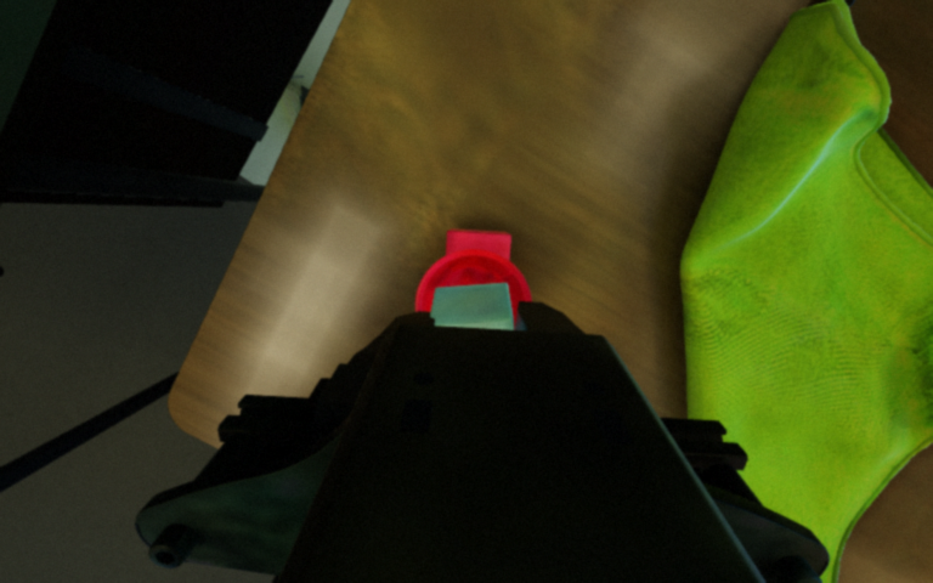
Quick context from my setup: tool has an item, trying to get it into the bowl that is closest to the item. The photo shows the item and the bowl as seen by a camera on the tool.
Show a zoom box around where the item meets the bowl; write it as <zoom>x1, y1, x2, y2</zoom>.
<zoom>360, 170, 600, 410</zoom>
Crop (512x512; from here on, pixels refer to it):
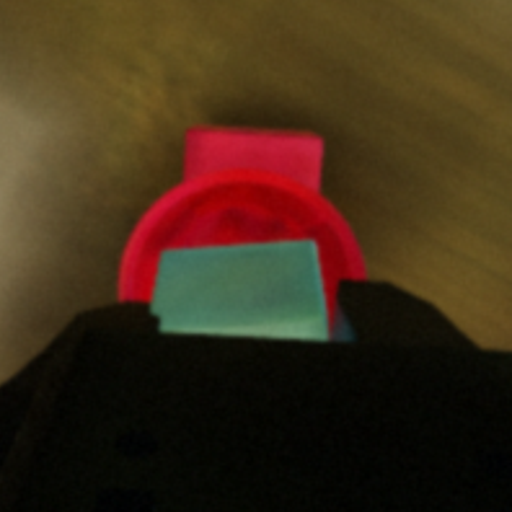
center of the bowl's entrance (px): (242, 293)
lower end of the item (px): (243, 310)
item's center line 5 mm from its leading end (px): (243, 327)
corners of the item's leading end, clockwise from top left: (159, 247), (315, 236), (321, 369), (178, 378)
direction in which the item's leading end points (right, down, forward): [0.02, -0.46, 0.89]
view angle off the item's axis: 31 degrees
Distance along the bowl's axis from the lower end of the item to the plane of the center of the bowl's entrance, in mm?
Can't tell exactly from nearly end-on: about 28 to 45 mm. A side view would help.
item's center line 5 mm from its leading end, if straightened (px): (243, 319)
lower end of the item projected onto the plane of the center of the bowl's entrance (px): (242, 270)
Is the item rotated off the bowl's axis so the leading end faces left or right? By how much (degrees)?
0 degrees
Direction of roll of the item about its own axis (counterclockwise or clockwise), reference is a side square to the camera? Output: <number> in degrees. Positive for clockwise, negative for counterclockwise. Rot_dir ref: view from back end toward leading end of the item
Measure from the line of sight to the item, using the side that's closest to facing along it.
-5
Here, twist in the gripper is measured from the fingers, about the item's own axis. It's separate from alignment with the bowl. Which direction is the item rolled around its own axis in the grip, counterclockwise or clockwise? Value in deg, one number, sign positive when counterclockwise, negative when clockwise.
8
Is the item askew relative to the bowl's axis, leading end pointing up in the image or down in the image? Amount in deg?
17 degrees up
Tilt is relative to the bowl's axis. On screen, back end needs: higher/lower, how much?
Higher, 17°
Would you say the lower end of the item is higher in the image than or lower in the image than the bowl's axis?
higher
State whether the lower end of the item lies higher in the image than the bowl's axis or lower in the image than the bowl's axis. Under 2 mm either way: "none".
higher
